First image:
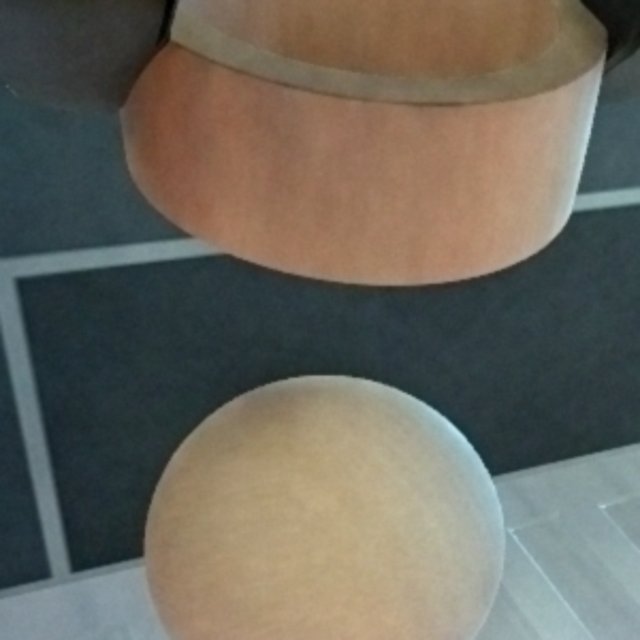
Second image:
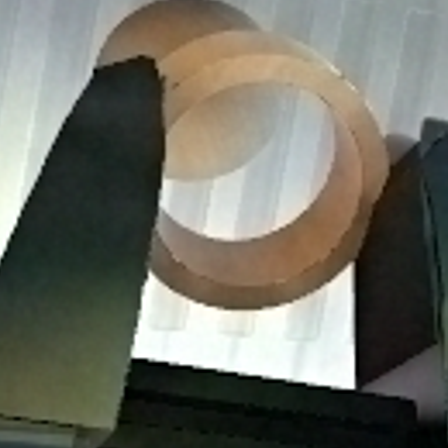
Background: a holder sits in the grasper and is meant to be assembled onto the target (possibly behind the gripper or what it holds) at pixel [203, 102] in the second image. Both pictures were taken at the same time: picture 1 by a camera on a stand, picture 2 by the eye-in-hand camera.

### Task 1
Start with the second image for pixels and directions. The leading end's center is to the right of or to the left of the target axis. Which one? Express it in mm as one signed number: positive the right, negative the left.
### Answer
1.8

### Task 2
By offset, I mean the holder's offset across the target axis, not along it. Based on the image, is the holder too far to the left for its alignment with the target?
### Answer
No

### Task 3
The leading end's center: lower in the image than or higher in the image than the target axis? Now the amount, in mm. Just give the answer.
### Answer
2.6 mm lower

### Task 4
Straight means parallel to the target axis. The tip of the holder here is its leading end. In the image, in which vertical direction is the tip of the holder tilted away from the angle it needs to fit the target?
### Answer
Up

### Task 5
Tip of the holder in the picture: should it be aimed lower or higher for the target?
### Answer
lower

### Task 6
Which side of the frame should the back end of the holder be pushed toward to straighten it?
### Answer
Right

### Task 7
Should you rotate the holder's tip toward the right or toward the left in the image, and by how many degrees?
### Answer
Toward the left, 2°
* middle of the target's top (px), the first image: (327, 403)
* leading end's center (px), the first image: (358, 159)
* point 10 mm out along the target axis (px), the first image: (327, 323)
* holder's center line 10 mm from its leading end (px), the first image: (365, 53)
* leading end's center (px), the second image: (241, 149)
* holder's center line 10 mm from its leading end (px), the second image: (251, 172)
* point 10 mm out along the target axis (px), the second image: (212, 113)
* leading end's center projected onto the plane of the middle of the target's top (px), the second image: (212, 115)
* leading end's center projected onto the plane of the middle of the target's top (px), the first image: (353, 410)

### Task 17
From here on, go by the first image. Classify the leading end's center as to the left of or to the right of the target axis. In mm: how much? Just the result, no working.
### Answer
2.9 mm right
